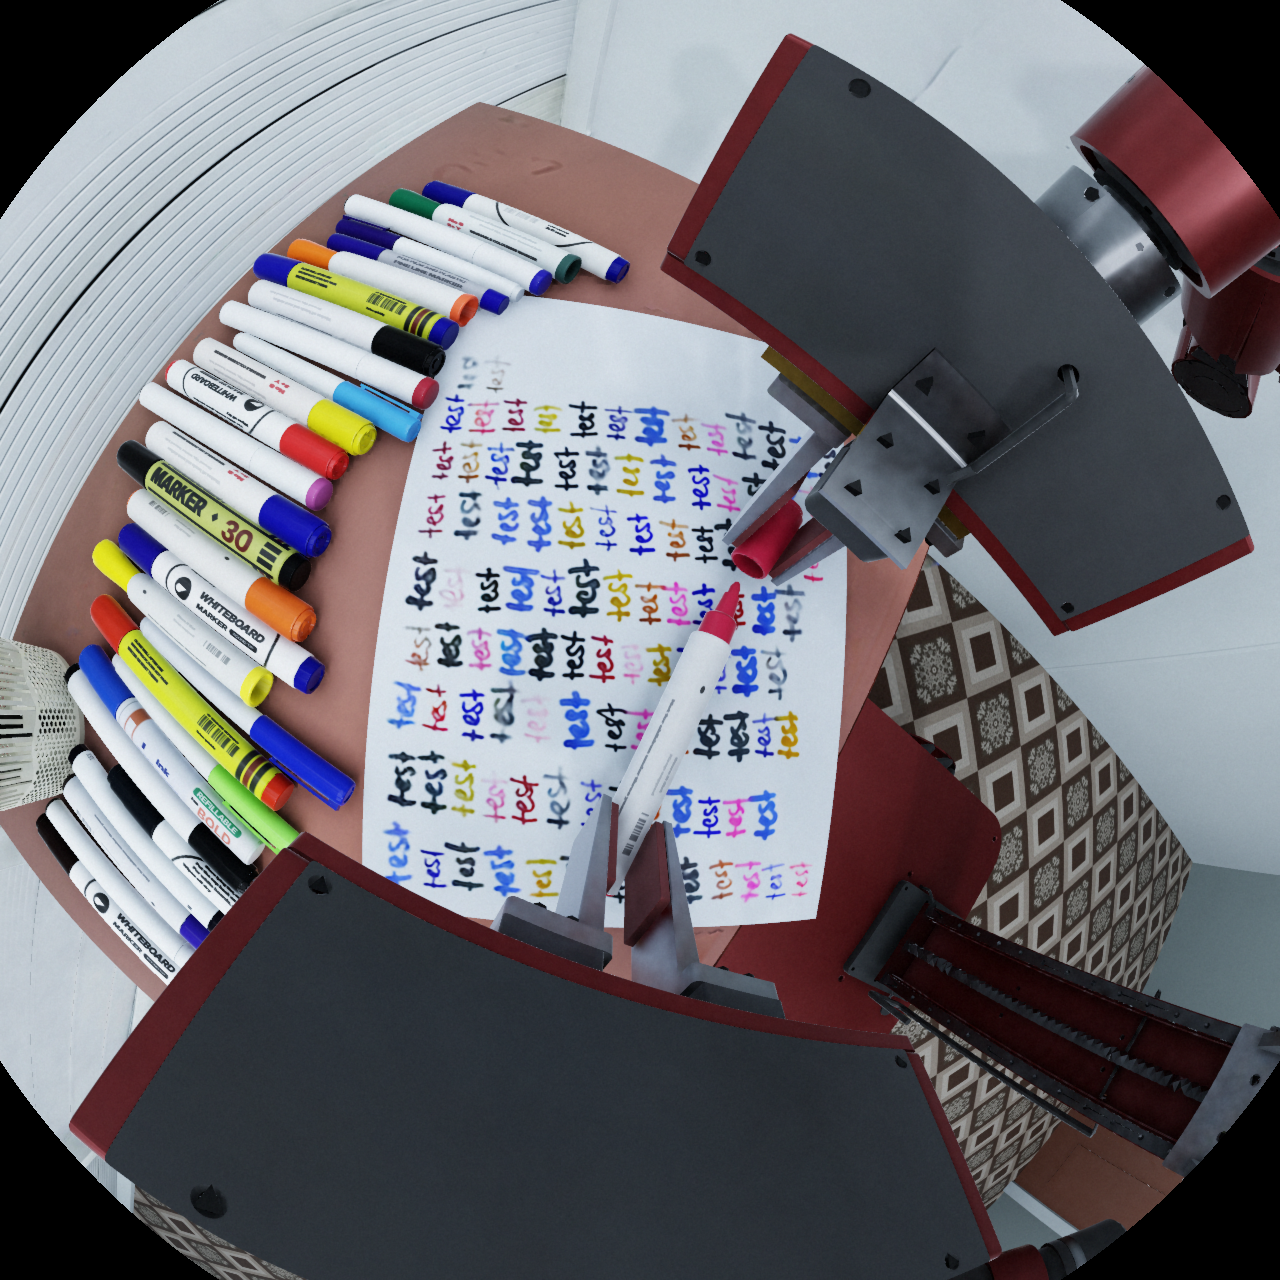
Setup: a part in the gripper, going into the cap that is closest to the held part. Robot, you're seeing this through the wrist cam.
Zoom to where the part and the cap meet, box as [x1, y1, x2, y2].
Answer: [670, 540, 800, 670]
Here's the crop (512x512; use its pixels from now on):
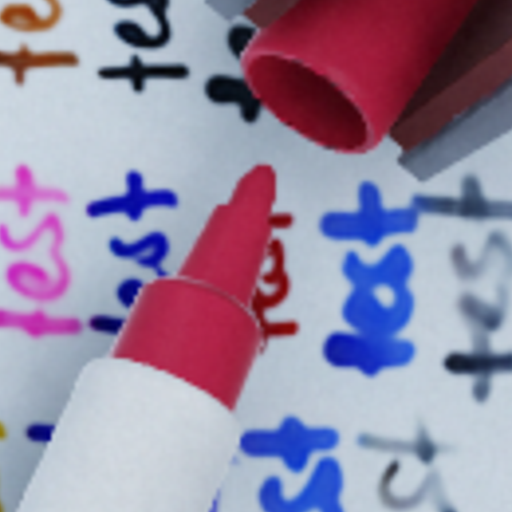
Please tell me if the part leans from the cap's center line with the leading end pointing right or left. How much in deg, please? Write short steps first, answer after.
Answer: Leading end at x=268, y=163
30 mm back along its center line: x=151, y=426
If it were straight, that would be at x=101, y=399
The difference has a component of 56.9 px right
At about 10.4 px/mm, that's 56.9 / 10.4 = 5.5 mm
Its rear end leans asin(5.5 / 30) = 11° that way, so its leading end points left
So: left, 11°
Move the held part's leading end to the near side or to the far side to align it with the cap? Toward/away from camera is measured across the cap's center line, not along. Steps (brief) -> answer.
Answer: Leading end at x=268, y=163, cap at x=307, y=102
Gap along the axis ≈ 5.7 mm
Pushed straight in, it lands at x=298, y=120
Its miss has a component of 19.8 px to the far side
Scale that way ≈ 4.08 px/mm
Offset = 19.8 / 4.08 = 4.9 mm
So: near side
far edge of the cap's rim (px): x=291, y=126
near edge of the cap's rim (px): x=324, y=78
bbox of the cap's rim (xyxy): [248, 54, 367, 149]
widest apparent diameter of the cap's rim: 141 px
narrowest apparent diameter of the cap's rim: 58 px
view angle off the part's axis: 67°
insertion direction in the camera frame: [0.59, -0.79, 0.19]
